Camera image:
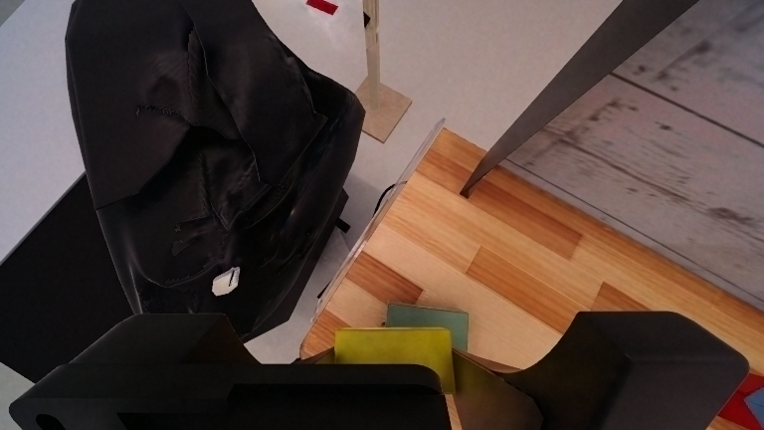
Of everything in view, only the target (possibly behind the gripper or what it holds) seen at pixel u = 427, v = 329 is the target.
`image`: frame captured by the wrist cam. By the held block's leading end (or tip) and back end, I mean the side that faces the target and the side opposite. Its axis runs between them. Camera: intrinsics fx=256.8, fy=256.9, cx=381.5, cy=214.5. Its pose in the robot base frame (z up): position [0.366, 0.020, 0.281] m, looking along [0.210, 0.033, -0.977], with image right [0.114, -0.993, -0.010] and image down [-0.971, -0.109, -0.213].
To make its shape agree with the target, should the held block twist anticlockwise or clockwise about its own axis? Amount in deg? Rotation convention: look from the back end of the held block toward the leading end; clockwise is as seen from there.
clockwise, 7°
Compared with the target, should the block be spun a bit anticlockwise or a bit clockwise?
clockwise
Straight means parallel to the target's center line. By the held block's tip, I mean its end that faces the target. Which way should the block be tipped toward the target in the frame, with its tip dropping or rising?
rising
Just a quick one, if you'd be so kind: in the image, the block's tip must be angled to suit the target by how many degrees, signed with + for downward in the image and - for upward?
-9°
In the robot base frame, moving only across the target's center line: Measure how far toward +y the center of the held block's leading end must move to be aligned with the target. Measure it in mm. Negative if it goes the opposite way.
-25.6
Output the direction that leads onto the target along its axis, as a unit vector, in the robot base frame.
[0.00, 0.00, -1.00]
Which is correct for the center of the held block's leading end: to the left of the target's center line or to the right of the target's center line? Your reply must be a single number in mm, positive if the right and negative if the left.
-26.5
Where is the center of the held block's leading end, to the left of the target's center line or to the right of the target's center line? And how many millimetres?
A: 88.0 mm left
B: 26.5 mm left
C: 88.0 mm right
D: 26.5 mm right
B
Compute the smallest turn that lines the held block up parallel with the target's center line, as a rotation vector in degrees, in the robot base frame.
[2, -9, 0]
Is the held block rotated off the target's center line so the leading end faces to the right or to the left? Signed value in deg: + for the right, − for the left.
1
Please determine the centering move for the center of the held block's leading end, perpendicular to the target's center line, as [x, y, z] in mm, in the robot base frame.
[9.5, -25.6, 0.0]
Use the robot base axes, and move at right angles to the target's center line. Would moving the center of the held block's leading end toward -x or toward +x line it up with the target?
+x
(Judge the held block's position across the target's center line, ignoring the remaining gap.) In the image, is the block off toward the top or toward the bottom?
Bottom
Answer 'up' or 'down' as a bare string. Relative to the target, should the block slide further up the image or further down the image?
up
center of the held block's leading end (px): (392, 353)
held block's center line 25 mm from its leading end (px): (393, 359)
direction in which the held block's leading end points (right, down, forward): [0.02, 0.37, 0.93]
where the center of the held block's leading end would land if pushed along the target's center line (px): (391, 338)
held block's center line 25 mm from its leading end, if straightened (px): (393, 368)
